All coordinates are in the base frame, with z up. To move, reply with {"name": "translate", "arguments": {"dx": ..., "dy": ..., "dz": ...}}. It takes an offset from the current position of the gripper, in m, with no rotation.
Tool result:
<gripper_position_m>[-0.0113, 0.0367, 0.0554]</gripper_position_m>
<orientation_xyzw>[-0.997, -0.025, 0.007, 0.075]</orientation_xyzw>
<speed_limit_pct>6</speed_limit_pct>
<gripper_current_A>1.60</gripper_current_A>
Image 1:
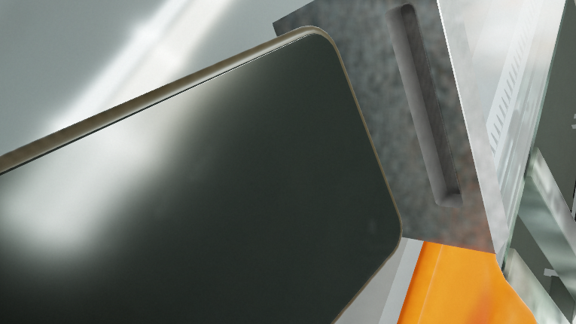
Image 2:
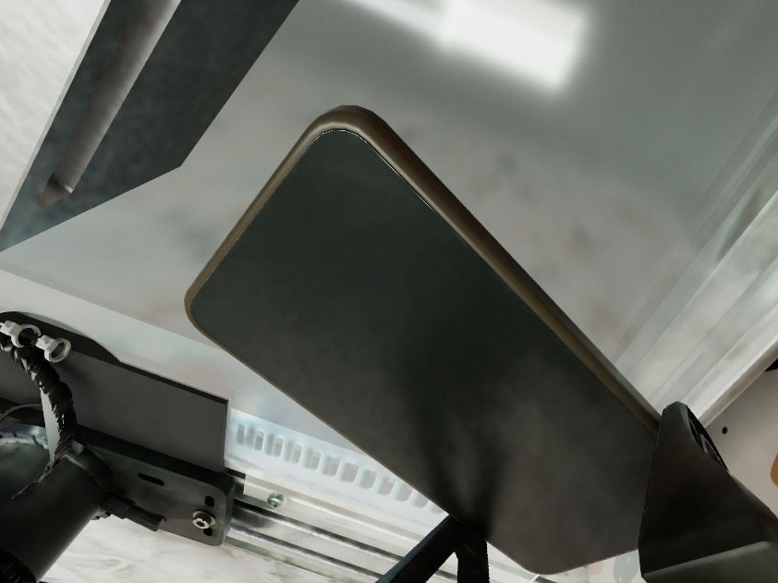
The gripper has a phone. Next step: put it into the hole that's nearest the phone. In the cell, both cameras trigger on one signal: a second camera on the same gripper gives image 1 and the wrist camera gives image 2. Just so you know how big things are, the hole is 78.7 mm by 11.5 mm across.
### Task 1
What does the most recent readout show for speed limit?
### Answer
6%
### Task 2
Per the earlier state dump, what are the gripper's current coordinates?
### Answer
[-0.0113, 0.0367, 0.0554]
